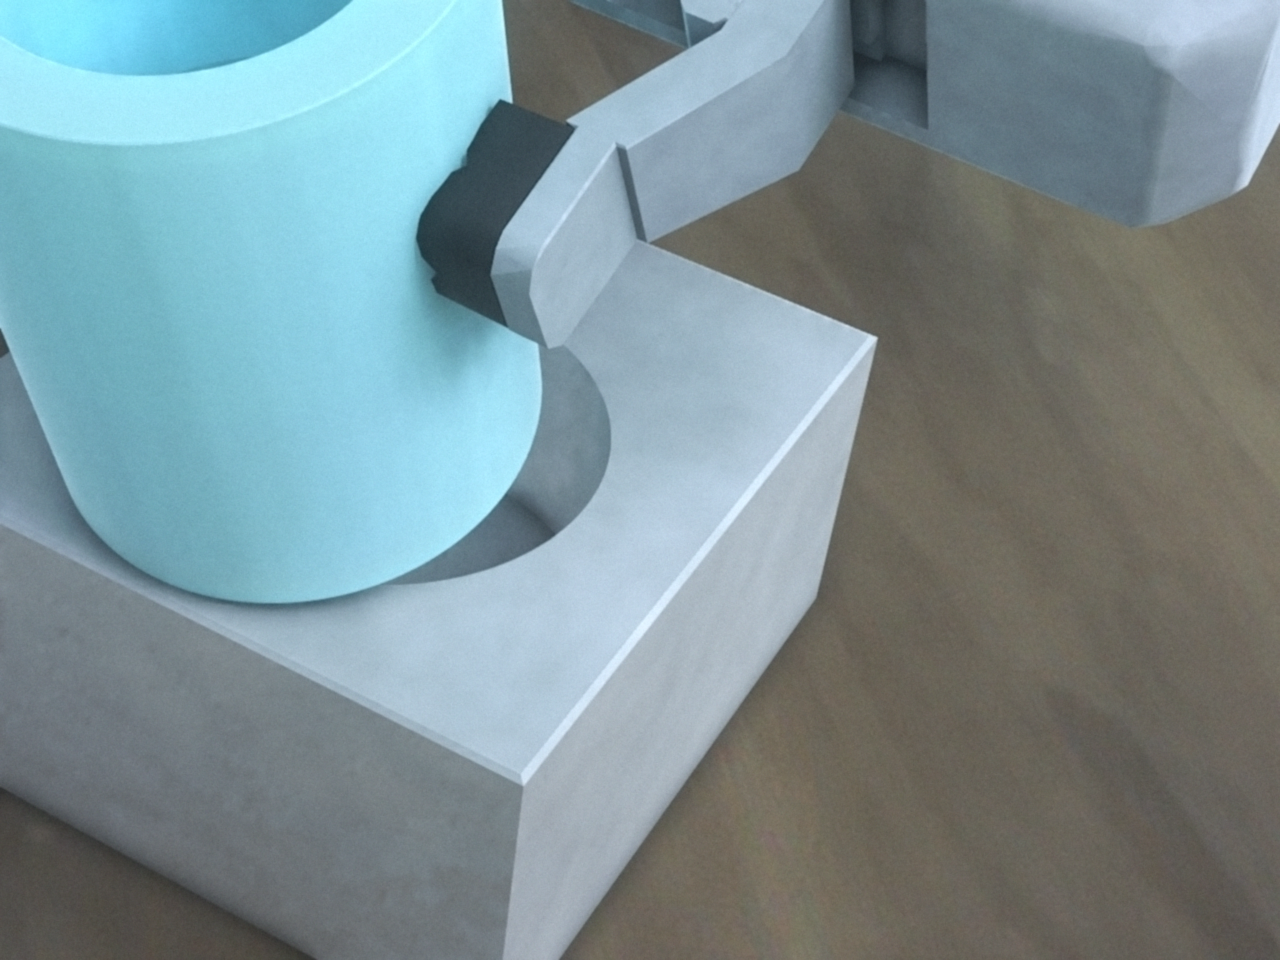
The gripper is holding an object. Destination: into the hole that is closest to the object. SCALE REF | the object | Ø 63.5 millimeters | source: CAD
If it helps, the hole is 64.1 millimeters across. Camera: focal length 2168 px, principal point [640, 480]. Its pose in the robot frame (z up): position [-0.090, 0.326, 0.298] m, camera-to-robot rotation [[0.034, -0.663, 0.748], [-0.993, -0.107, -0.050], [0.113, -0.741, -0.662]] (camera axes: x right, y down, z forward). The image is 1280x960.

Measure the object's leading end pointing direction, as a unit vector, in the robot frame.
[0.22, -0.13, -0.97]
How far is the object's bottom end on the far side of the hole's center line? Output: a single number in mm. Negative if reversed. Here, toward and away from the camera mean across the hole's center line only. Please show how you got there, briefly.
Leading end at [300, 400], hole at [378, 419]
Gap along the axis ≈ 8.6 mm
Pushed straight in, it lands at [299, 449]
Its miss has a component of 32.0 px to the near side
Scale that way ≈ 4.84 px/mm
Offset = 32.0 / 4.84 = 6.6 mm
Final answer: -6.6
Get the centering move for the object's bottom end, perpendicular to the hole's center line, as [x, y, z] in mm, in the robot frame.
[7.8, -9.6, 0.0]
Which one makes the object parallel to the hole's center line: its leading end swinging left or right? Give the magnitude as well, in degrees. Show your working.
Leading end at [300, 400]
50 mm back along its center line: [231, 127]
If it were straight, that would be at [304, 70]
The difference has a component of 69.6 px left
At about 8.87 px/mm, that's 69.6 / 8.87 = 7.8 mm
Its tail end leans asin(7.8 / 50) = 9° that way, so its leading end points right
Final answer: left, 9°
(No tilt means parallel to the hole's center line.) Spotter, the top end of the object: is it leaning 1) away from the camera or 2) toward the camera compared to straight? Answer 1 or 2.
2
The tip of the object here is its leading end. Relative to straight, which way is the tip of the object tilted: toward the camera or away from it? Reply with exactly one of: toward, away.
away
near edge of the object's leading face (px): [300, 603]
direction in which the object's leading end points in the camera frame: [0.03, 0.58, 0.81]
